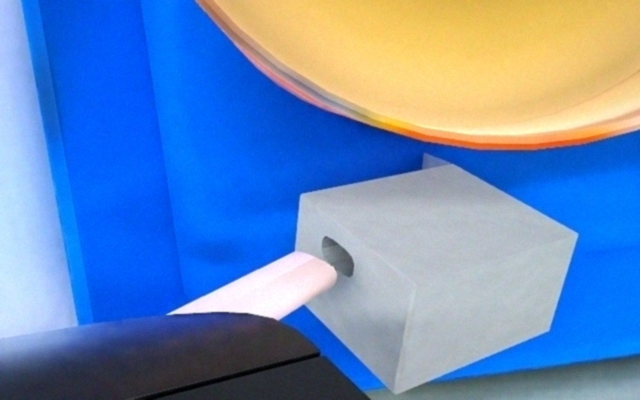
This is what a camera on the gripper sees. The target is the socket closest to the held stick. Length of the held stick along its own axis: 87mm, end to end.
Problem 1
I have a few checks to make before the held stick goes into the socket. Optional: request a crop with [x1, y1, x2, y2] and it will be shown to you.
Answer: [170, 140, 430, 400]
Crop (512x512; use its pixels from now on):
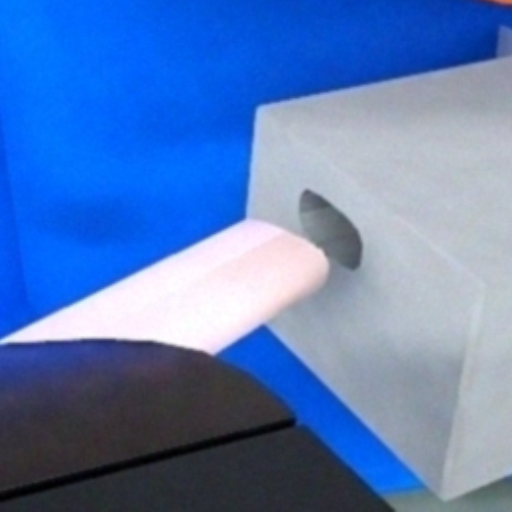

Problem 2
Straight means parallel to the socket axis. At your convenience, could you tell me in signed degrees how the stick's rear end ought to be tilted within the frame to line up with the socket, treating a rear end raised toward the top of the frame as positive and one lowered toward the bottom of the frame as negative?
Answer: +8°

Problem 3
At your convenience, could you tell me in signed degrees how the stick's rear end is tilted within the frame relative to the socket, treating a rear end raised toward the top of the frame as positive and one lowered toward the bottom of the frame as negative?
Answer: -8°

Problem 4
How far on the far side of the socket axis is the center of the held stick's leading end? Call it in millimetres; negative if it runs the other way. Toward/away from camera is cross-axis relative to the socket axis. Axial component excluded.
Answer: -3.2

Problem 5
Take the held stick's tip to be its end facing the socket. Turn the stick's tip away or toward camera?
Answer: toward
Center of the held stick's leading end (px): (289, 249)
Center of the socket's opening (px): (329, 229)
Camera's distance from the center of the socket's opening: 15.8 cm
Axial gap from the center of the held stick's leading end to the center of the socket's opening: 7.8 mm
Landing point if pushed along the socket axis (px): (346, 234)
